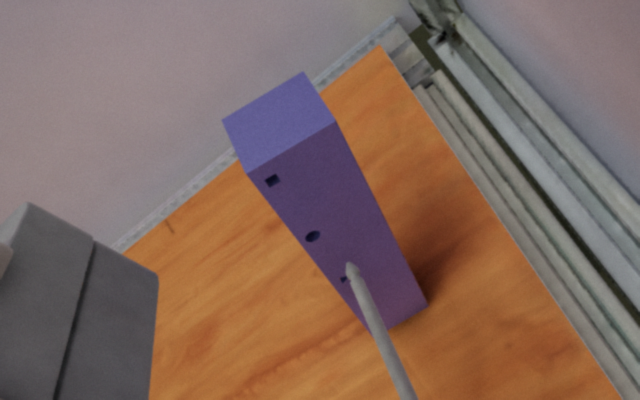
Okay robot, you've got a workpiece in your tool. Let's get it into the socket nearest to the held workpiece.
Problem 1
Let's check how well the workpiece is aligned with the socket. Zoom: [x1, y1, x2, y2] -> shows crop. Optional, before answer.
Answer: [290, 210, 400, 320]
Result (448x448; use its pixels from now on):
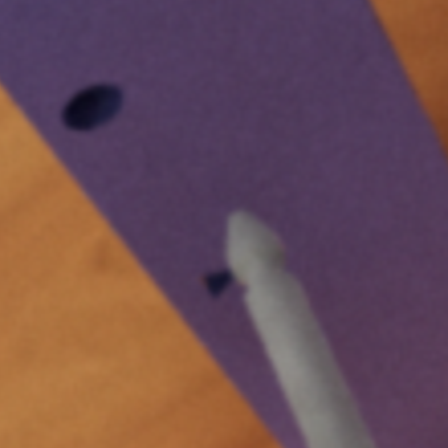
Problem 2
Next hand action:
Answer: Tilt the workpiece's back end 3° to the right and 8° away from the viewer, pivoting on its leading end. Move the workpiece 8.7 mm to the left and 4.6 mm toward the viewer. Then guide it straight in.
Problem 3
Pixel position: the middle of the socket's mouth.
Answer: (93, 107)
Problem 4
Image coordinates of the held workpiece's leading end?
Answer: (238, 216)
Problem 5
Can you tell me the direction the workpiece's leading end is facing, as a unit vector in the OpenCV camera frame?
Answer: [-0.27, -0.61, 0.74]
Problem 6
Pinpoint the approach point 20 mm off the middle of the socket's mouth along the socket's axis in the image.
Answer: (160, 239)
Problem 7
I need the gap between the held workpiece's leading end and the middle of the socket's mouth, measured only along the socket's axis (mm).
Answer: 19.1
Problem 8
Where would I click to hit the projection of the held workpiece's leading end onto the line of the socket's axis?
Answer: (157, 233)
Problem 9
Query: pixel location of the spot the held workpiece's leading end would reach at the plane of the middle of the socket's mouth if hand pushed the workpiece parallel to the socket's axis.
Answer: (171, 93)
